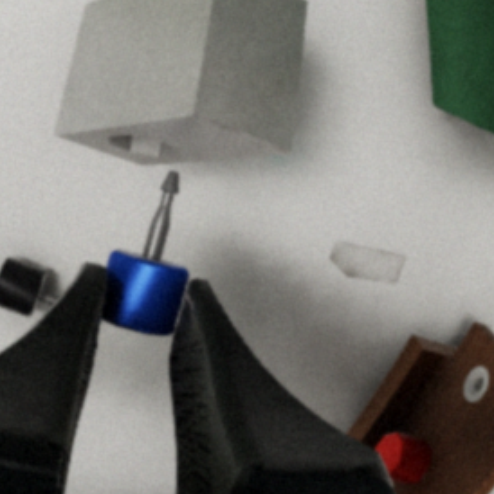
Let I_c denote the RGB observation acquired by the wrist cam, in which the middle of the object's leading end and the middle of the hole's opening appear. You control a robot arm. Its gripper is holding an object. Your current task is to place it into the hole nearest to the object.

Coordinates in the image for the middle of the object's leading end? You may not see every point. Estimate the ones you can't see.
(174, 171)
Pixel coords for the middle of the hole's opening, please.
(144, 146)
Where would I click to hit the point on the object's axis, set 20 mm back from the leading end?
(150, 260)
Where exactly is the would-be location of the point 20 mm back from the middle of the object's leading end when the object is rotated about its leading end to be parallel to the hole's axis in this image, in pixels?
(158, 262)
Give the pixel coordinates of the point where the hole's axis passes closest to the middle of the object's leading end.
(140, 168)
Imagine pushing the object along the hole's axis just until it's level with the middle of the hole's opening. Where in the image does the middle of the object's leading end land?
(178, 149)
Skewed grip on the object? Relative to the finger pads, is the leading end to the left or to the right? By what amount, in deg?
6 degrees right
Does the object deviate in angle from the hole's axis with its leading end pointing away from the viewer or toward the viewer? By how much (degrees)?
6 degrees toward
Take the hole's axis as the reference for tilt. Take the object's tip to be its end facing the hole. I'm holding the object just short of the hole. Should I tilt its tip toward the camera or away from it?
Away from the camera.
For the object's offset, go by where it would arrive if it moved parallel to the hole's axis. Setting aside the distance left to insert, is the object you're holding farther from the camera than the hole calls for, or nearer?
Nearer
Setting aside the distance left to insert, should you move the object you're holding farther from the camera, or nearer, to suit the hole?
Farther
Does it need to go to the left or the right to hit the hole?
left
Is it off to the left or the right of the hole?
right
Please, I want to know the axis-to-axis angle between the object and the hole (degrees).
8
